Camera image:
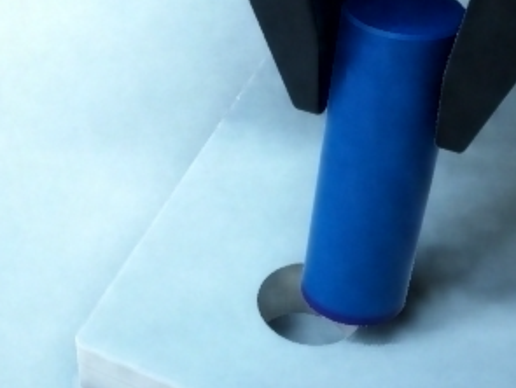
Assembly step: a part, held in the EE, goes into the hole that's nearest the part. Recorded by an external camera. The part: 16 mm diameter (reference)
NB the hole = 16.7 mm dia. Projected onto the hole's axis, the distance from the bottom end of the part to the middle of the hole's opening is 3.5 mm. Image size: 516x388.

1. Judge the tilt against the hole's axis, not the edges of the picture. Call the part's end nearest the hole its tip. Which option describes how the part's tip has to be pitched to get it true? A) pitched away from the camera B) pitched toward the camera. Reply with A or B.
A

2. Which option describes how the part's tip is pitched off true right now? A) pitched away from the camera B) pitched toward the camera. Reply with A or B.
B

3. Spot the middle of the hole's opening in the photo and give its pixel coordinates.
[310, 302]

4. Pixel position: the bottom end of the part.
[352, 293]

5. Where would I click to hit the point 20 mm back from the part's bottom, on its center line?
[371, 190]

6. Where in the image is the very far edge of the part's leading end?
[357, 262]

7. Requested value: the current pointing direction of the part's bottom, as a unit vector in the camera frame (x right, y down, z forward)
[0.01, 0.78, 0.62]

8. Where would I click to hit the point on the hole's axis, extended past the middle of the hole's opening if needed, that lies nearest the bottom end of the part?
[313, 288]

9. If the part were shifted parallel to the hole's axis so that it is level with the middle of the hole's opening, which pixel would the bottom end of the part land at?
[349, 307]
